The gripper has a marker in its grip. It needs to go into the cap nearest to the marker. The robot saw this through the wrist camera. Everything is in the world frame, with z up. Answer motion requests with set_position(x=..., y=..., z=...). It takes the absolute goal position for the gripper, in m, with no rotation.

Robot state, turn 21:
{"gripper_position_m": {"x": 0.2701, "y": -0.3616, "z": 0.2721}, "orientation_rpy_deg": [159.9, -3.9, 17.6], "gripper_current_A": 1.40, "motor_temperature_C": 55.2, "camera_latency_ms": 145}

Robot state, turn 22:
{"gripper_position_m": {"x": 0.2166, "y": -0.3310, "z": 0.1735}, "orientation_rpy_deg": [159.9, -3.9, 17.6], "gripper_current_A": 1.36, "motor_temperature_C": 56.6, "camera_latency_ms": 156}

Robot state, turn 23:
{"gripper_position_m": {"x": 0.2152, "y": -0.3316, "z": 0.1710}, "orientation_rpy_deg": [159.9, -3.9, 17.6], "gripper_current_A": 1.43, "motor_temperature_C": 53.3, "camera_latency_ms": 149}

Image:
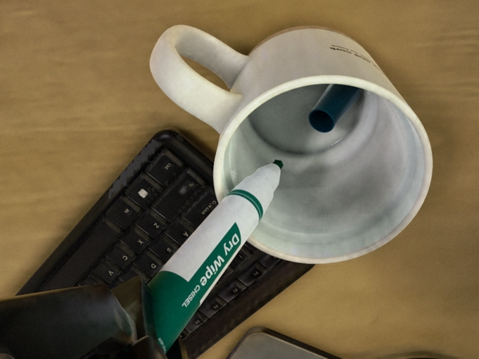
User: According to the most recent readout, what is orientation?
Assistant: [159.9, -3.9, 17.6]

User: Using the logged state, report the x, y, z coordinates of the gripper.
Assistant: {"x": 0.2152, "y": -0.3316, "z": 0.1710}
